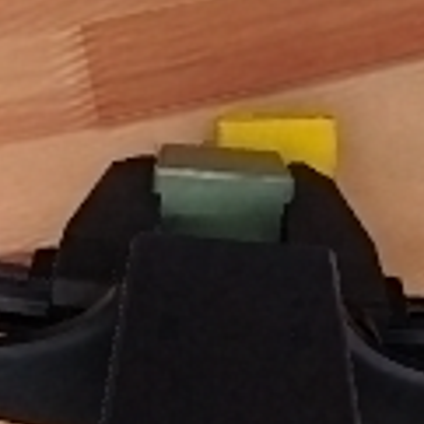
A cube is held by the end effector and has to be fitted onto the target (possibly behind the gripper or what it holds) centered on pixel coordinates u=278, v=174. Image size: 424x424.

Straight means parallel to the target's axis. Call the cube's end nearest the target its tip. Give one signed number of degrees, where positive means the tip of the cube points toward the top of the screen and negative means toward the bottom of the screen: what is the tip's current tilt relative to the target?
6
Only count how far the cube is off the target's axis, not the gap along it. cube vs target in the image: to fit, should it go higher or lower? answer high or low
high
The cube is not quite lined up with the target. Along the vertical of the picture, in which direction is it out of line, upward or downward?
Downward
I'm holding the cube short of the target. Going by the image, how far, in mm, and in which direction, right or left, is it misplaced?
15 mm, left
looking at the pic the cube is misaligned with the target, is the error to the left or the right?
to the left
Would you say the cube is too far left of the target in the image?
Yes
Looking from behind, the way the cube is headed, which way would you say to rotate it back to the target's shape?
Counterclockwise.
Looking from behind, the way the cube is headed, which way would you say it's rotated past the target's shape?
Clockwise.
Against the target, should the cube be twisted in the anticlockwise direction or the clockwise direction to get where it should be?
anticlockwise
